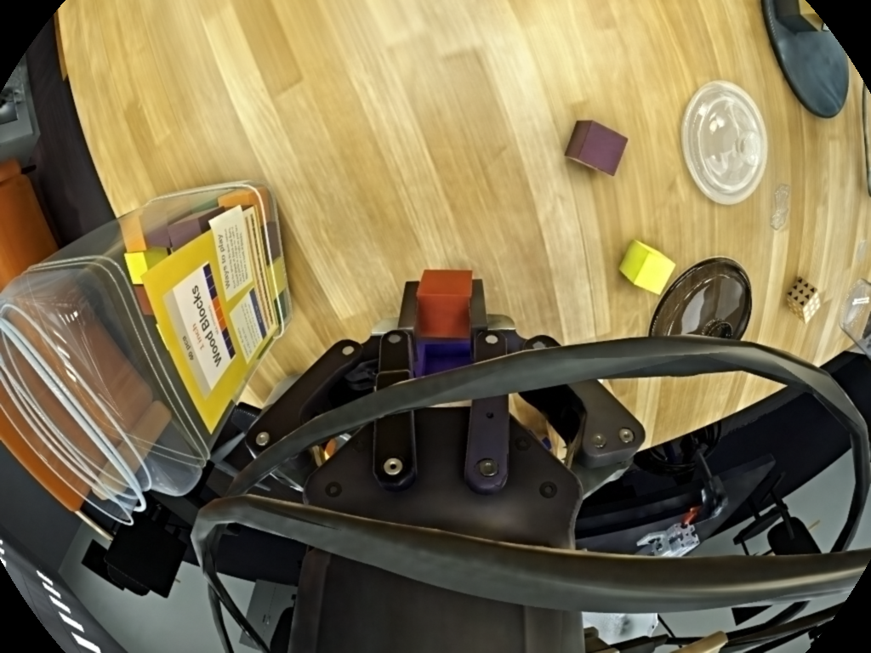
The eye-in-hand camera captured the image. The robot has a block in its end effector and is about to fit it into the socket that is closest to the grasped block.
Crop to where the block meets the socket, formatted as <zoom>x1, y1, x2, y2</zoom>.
<zoom>350, 270, 510, 430</zoom>
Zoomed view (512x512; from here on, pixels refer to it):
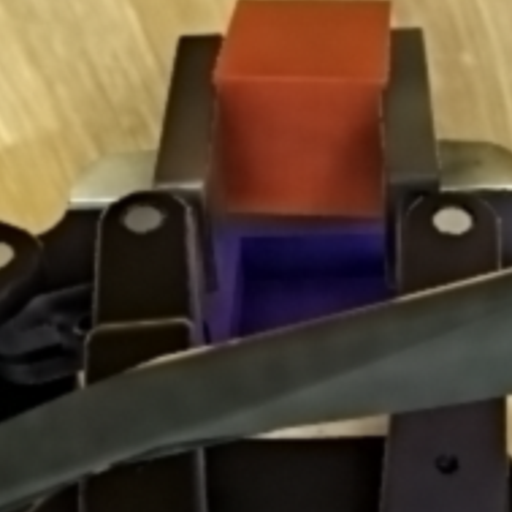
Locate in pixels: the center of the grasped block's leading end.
[312, 168]
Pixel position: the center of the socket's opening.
[317, 283]
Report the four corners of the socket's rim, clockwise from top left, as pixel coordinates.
[239, 237], [395, 232], [404, 335], [229, 339]
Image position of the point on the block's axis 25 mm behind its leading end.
[306, 35]
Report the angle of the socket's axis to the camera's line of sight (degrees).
52°
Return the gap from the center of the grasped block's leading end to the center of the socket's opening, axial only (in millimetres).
26.1 mm
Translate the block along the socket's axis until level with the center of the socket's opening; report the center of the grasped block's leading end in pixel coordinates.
[317, 292]
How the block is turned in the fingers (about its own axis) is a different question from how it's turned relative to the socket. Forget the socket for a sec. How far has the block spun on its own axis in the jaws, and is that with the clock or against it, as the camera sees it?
5 degrees with the clock
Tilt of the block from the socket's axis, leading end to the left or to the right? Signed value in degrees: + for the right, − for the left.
0
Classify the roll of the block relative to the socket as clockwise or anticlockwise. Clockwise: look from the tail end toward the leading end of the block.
clockwise
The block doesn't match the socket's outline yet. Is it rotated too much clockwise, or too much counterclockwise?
It's rotated too much clockwise.
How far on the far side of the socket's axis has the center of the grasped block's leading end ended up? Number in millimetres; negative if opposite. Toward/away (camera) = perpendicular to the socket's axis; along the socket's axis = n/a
-2.6
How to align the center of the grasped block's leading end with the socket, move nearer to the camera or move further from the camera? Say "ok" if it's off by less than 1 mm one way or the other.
further
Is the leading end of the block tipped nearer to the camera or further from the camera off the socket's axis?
further
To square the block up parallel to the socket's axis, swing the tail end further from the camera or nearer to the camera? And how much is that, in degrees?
further, 4°
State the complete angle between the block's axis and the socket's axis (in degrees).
4°
